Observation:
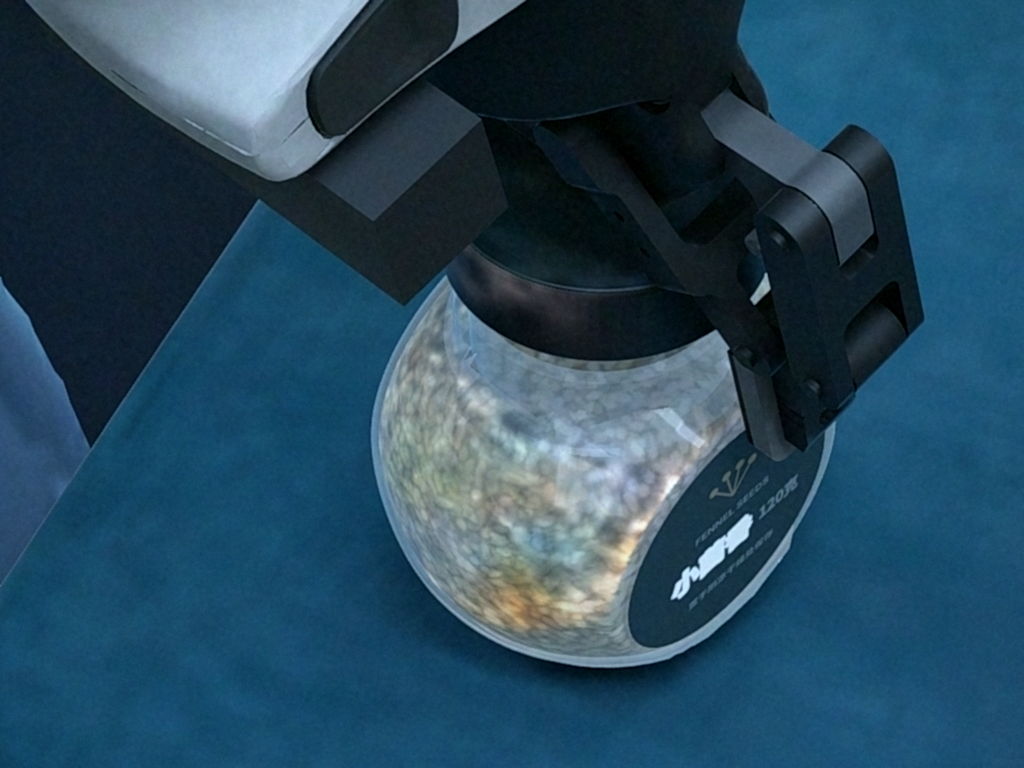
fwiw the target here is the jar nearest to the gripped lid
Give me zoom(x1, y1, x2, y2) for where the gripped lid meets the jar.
zoom(200, 0, 810, 610)
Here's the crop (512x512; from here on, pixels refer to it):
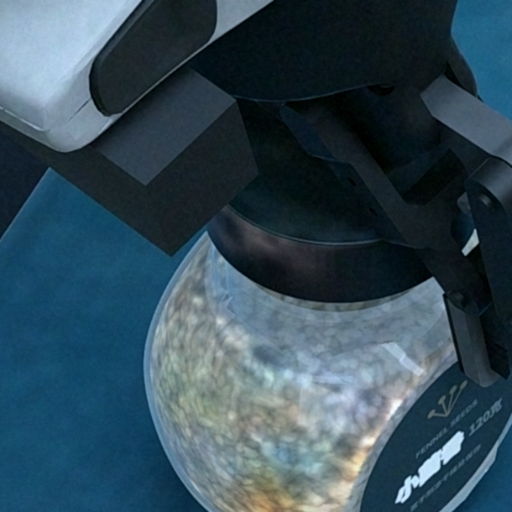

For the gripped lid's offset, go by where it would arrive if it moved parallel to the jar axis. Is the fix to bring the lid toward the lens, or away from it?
Toward the lens, 1.2 mm.

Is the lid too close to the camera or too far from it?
Too far

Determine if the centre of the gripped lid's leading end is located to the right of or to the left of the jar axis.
right

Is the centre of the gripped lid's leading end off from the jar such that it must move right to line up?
no

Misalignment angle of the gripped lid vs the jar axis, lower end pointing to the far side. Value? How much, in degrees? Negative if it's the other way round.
-4.7

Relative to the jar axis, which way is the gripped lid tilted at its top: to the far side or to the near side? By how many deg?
far side, 4.7 degrees
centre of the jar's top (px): (337, 218)
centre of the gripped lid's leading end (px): (341, 199)
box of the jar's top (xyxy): [209, 118, 466, 322]
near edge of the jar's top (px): (340, 323)
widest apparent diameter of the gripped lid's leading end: 281 px
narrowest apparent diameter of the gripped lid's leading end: 204 px
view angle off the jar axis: 37.9 degrees
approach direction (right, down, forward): [0.03, 0.59, 0.81]
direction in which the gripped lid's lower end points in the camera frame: [0.04, 0.65, 0.76]
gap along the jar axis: 5.7 mm
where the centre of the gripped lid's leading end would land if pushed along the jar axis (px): (341, 214)
